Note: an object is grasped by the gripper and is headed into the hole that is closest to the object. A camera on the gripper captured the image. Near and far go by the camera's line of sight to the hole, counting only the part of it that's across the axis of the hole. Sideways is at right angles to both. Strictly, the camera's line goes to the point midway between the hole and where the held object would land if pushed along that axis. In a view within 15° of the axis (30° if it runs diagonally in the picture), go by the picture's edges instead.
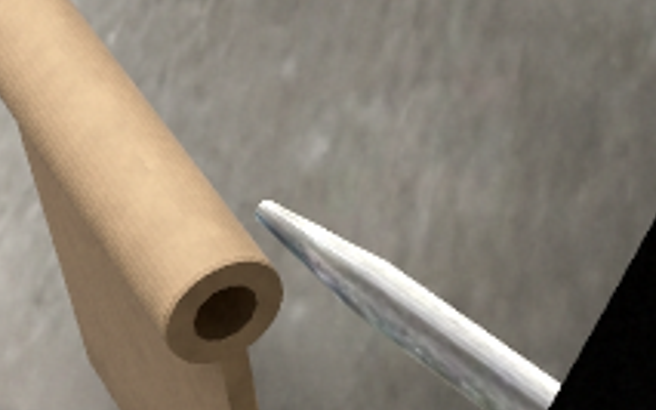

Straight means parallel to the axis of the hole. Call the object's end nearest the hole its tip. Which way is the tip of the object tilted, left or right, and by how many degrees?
Left, 13.1 degrees
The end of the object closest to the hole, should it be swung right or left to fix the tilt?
It should be swung right.
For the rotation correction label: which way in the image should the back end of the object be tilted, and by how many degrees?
Left, 13.1°
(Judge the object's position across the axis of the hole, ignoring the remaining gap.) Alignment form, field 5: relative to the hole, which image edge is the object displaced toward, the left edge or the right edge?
Right edge
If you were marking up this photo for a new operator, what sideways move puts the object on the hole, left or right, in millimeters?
Left, 8 mm
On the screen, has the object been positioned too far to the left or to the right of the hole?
It has been positioned too far to the right.
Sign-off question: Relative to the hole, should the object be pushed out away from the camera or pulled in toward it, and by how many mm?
Out away from the camera, 10 mm
